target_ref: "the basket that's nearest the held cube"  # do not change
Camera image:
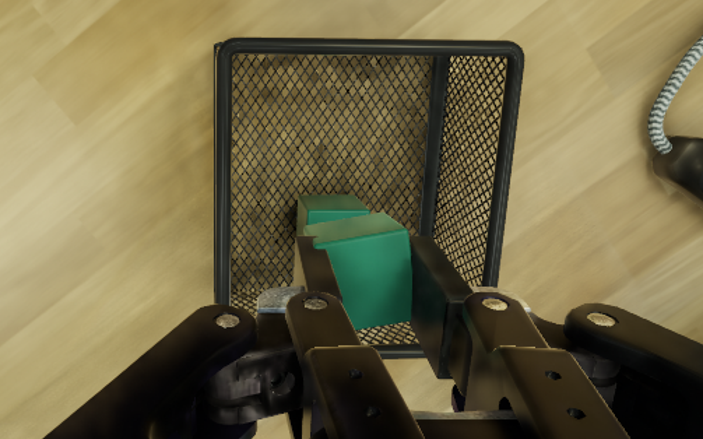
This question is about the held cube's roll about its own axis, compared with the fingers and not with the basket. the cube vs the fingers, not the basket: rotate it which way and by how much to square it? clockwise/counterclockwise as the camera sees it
clockwise, 9°
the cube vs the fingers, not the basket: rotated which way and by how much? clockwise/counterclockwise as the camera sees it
counterclockwise, 9°
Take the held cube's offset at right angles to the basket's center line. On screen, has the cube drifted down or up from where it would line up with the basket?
Down
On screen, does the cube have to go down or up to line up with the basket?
Up
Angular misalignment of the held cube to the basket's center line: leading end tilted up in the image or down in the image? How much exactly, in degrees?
Down, 5°
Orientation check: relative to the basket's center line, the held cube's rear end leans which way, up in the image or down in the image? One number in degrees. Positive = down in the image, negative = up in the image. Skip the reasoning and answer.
-5
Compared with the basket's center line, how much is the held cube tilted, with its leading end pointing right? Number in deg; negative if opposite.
+3
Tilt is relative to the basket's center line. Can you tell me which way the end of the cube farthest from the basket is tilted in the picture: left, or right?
Left
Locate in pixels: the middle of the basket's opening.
(363, 210)
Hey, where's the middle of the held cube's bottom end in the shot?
(349, 258)
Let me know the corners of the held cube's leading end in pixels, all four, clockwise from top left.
(302, 224), (384, 211), (395, 292), (314, 304)
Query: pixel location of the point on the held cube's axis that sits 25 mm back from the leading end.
(365, 283)
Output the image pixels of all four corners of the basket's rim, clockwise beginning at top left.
(229, 52), (512, 54), (479, 347), (228, 352)
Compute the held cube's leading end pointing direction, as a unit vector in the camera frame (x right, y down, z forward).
[0.01, -0.16, 0.99]
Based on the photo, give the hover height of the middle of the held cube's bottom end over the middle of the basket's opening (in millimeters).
21.7 mm
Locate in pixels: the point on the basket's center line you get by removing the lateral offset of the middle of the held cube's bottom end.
(381, 230)
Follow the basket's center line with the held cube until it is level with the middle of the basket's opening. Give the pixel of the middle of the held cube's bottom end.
(334, 236)
